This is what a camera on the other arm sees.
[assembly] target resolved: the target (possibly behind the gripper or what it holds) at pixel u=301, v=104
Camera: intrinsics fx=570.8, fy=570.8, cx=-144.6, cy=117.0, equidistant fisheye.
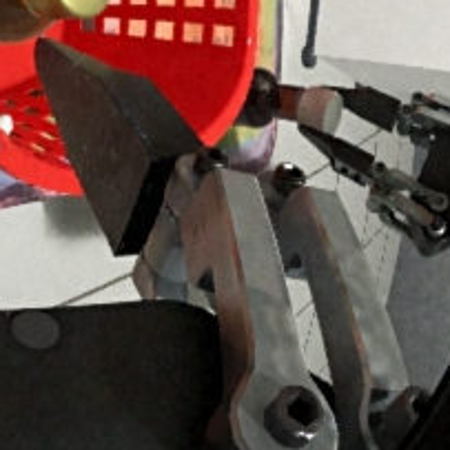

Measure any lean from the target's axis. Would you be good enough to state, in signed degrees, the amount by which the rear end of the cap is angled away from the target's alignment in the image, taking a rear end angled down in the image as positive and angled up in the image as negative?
+8°
